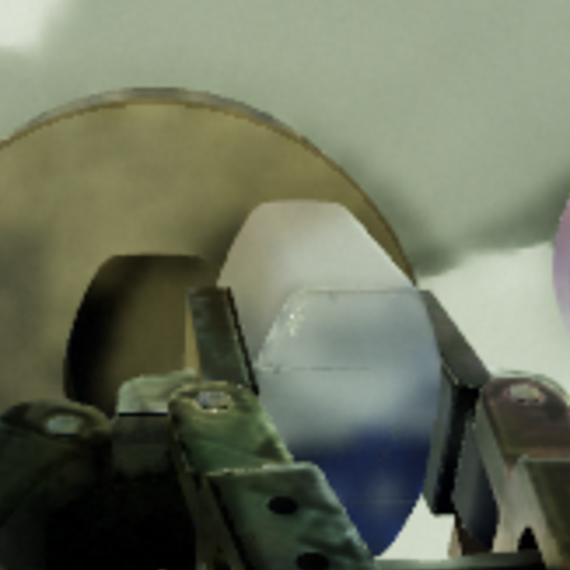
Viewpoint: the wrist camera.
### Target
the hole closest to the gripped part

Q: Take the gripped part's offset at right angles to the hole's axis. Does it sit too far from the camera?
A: No.
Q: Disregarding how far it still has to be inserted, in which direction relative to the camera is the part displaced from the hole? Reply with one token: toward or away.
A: toward
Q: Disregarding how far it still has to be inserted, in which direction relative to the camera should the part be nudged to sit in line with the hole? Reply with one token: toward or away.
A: away
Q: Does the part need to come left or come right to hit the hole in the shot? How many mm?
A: Left, 26.7 mm
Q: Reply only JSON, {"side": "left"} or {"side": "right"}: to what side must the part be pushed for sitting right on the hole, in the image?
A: {"side": "left"}
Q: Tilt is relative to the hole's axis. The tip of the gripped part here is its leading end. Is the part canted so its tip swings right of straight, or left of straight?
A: Left
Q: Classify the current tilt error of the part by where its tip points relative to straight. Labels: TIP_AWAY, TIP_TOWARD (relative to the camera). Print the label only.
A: TIP_TOWARD
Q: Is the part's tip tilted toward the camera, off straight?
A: Yes.
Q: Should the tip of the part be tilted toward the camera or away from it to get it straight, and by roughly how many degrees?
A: Away from the camera, 7°
